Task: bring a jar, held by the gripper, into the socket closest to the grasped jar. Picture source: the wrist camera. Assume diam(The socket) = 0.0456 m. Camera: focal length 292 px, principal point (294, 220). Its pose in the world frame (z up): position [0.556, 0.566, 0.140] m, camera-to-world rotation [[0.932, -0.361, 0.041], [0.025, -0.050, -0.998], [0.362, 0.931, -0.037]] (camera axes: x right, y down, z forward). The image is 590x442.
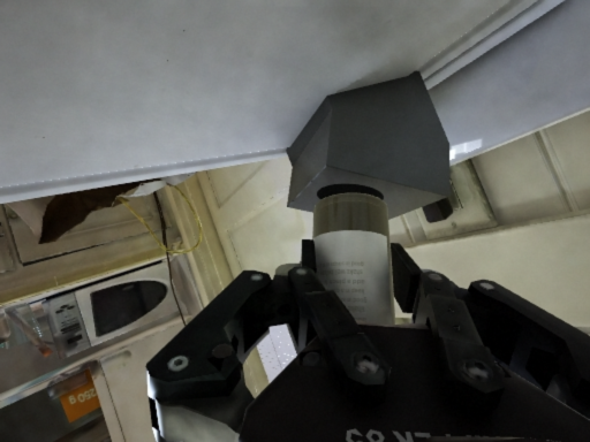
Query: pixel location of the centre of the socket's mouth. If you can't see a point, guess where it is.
(349, 196)
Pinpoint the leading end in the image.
(349, 207)
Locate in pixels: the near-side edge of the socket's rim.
(350, 183)
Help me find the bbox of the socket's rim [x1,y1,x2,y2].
[316, 183, 383, 207]
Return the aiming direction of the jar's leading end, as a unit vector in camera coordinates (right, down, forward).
[0.05, -0.94, 0.35]
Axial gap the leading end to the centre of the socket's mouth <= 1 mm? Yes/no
no
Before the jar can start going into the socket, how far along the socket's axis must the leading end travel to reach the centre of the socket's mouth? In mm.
16.1 mm
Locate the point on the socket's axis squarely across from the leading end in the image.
(347, 218)
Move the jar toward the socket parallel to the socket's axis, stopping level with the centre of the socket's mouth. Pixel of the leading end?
(351, 182)
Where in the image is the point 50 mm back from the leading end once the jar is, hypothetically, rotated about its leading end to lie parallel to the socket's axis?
(342, 292)
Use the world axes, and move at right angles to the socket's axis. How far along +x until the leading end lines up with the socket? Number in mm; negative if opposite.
1.3
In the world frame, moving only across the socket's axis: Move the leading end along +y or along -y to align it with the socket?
-y
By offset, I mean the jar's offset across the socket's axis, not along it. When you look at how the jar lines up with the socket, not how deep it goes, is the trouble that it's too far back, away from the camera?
No
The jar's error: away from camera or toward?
Toward the camera.
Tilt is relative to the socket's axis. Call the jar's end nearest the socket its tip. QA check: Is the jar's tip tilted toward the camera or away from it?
The tip is tilted 5° away from the camera.
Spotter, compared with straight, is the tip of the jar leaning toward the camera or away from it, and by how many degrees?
Away from the camera, 5°
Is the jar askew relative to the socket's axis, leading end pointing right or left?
left
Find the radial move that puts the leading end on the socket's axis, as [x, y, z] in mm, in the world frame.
[1.3, -24.2, 6.7]
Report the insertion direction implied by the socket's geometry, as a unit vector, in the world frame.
[0.47, -0.21, -0.86]
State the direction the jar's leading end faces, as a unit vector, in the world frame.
[0.40, -0.30, -0.87]
